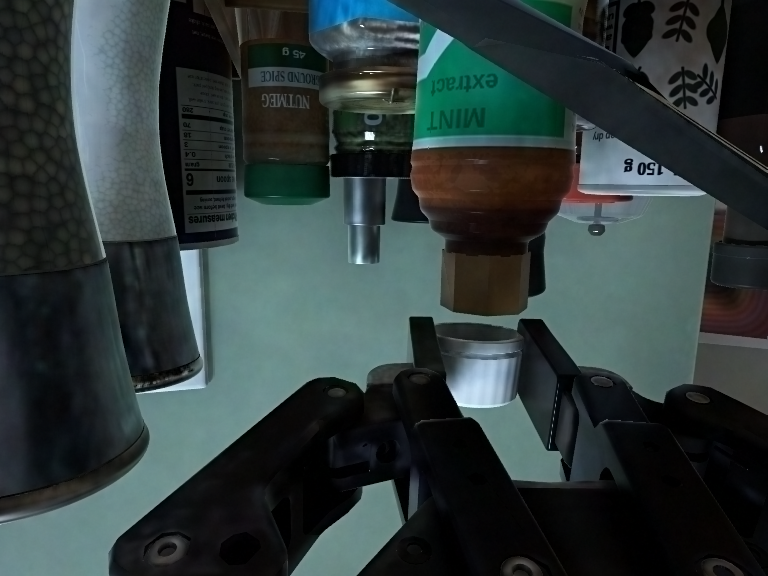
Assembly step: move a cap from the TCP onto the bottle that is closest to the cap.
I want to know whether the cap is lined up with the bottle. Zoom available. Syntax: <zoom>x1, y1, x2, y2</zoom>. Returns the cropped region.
<zoom>370, 260, 560, 450</zoom>
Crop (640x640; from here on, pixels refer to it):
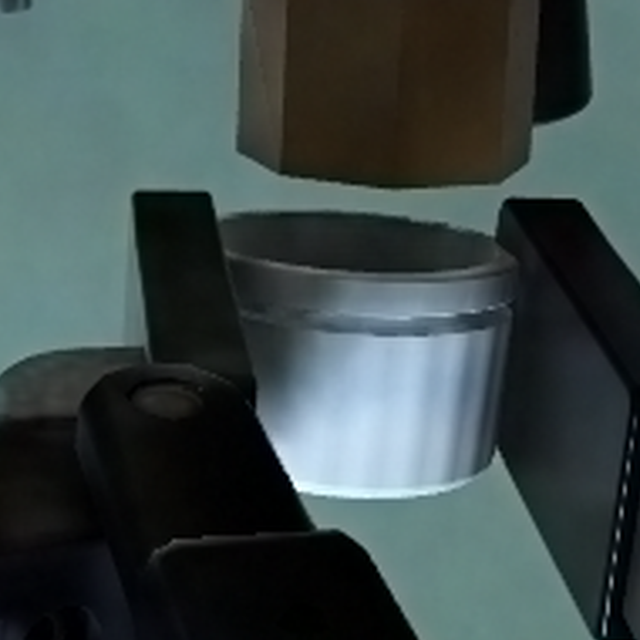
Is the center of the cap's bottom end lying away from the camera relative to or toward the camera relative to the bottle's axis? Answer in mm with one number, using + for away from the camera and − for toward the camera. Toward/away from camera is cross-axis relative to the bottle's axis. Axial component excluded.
4
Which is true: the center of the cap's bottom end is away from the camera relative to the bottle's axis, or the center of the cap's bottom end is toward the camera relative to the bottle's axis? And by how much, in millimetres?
away, 4 mm
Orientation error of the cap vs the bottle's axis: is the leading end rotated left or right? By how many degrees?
right, 0.8 degrees
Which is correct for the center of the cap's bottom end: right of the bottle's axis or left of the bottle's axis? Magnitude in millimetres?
left, 2 mm
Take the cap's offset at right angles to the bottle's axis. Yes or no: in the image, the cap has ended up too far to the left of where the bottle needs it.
Yes
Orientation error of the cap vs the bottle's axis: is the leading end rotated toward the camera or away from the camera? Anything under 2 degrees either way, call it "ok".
away
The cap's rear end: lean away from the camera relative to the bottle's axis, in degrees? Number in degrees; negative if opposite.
-3.5
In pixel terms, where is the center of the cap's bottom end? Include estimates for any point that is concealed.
[349, 240]
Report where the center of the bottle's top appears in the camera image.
[381, 156]
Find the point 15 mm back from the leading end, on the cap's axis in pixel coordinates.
[339, 403]
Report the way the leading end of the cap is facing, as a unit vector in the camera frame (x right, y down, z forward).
[0.04, -0.99, -0.13]
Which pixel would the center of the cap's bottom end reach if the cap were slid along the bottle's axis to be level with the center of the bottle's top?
[353, 145]
